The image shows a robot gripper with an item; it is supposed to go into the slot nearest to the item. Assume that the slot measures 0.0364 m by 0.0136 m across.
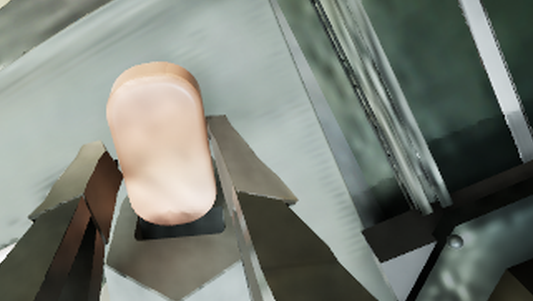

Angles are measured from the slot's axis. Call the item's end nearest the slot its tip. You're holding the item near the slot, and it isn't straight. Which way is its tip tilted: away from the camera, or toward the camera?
away

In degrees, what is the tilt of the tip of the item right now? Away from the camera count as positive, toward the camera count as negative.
+8°

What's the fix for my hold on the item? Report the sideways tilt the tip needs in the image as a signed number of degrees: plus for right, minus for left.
-3°

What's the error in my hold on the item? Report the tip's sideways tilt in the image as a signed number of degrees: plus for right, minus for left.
3°
